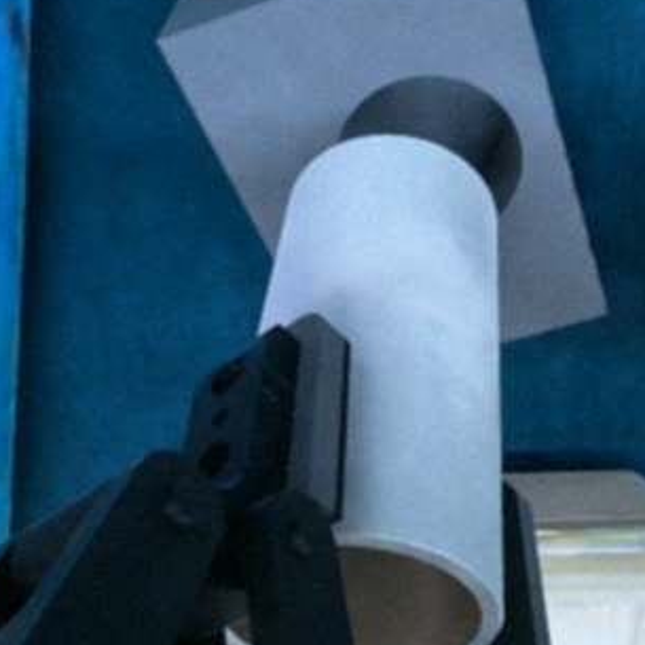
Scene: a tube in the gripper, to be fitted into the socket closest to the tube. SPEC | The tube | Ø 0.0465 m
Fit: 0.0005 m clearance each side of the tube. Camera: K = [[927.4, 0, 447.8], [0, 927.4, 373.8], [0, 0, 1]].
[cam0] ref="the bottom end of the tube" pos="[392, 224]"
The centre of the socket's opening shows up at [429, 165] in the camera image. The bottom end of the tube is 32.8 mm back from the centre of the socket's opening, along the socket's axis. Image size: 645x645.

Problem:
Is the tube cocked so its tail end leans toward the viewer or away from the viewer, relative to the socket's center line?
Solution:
away
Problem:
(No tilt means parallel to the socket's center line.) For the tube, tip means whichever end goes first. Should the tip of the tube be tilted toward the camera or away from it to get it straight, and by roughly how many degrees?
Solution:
Away from the camera, 7°
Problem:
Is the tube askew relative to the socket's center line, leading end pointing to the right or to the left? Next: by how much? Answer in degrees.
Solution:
3° right
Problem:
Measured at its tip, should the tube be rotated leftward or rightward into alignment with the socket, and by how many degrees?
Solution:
Leftward, 3°
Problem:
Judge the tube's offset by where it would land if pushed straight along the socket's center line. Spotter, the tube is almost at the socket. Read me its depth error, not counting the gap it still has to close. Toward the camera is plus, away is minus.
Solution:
+3 mm
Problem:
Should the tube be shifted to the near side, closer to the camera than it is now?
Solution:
No
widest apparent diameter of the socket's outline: 188 px
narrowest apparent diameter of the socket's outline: 168 px
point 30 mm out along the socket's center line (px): [431, 228]
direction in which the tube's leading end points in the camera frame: [0.03, -0.73, 0.68]
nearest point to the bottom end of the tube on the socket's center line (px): [431, 235]
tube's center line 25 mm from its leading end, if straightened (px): [391, 289]
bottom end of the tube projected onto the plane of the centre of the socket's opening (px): [394, 155]
